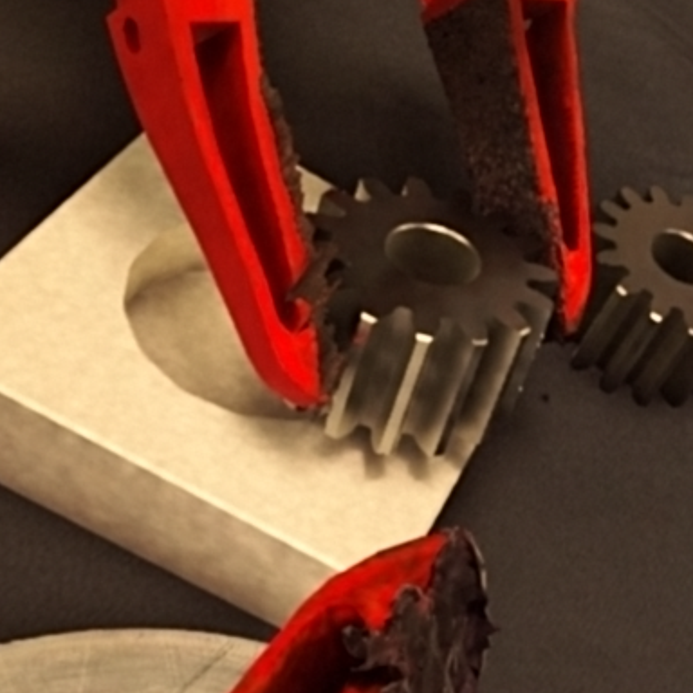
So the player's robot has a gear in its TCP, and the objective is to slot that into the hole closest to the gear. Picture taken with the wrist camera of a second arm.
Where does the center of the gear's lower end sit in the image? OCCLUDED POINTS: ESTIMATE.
[393, 368]
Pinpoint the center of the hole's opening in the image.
[264, 313]
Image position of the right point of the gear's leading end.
[513, 408]
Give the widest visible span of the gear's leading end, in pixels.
255
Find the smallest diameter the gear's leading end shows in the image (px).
163
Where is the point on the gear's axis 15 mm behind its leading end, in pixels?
[416, 302]
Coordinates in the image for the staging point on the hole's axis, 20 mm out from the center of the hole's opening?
[299, 235]
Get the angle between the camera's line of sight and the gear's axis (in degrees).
50
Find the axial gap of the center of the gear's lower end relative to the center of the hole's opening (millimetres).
5.7
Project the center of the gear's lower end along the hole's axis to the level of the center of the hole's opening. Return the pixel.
[382, 388]
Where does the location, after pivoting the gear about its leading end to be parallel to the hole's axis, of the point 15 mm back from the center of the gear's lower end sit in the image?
[424, 312]
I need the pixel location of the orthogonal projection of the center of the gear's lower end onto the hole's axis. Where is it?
[274, 291]
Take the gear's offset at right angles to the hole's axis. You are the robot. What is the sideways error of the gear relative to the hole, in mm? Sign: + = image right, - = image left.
+23.2 mm
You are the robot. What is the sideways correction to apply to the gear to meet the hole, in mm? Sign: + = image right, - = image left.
-23.2 mm
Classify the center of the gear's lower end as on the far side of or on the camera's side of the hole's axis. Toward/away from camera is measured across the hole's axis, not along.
camera's side
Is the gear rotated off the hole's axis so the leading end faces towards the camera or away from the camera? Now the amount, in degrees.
7° towards
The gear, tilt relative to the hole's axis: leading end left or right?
right
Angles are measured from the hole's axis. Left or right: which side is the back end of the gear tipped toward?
Left
